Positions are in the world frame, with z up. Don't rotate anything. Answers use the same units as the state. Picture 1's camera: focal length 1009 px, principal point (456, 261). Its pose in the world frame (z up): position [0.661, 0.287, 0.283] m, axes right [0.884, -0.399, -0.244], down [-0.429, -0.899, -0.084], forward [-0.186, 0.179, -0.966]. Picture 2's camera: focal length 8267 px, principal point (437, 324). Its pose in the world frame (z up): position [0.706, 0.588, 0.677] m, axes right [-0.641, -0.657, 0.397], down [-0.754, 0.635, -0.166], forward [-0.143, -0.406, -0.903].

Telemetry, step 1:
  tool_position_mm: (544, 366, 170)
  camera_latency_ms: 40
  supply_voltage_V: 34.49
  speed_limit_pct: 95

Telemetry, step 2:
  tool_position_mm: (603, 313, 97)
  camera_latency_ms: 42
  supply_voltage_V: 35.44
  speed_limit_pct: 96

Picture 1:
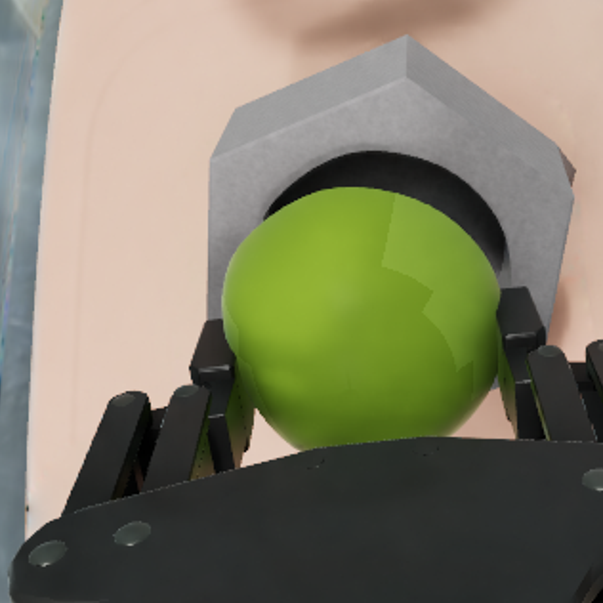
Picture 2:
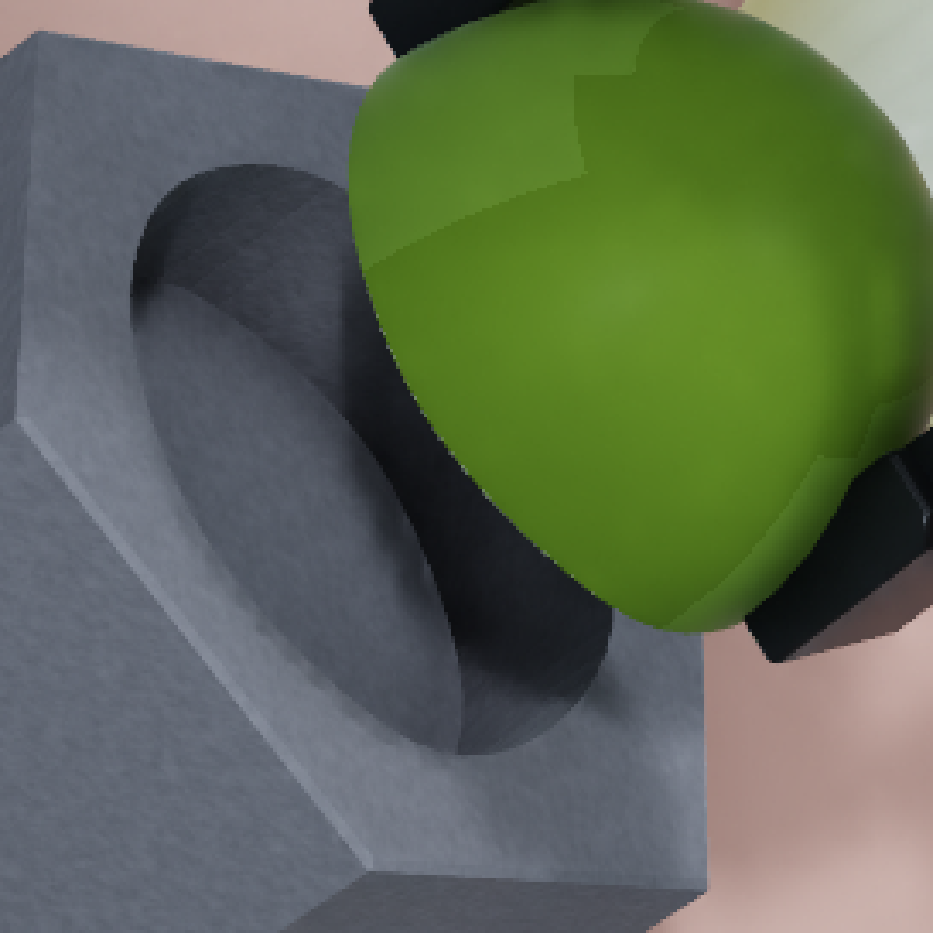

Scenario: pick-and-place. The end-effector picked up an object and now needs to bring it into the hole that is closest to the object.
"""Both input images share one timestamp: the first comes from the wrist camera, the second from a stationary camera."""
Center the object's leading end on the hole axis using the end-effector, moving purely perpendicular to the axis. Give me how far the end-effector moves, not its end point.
(1, -3, -2)
